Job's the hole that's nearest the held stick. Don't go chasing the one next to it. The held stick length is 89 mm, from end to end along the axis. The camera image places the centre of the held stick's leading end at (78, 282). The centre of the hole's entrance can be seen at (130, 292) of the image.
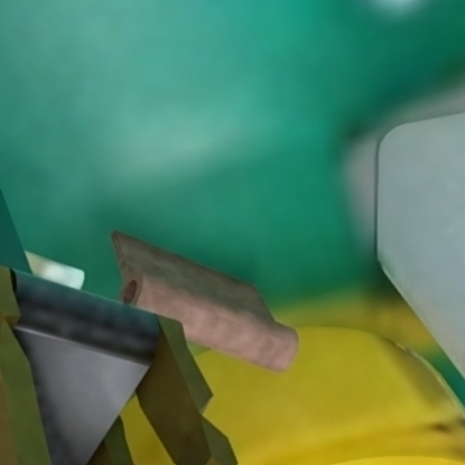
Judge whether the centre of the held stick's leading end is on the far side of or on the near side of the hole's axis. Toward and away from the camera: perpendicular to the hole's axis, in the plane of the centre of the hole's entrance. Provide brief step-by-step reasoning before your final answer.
Leading end at (78, 282), hole at (130, 292)
Gap along the axis ≈ 14.1 mm
Pushed straight in, it lands at (131, 301)
Its miss has a component of 4.7 px to the near side
Scale that way ≈ 1.76 px/mm
Offset = 4.7 / 1.76 = 2.7 mm
Answer: near side

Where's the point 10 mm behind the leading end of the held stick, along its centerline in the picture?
(38, 268)

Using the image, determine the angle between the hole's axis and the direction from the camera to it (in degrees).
66

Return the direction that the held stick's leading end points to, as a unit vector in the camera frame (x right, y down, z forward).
[0.85, 0.33, 0.41]

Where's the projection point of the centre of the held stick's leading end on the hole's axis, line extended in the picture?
(77, 272)

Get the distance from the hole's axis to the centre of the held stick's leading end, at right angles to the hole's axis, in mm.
3.3
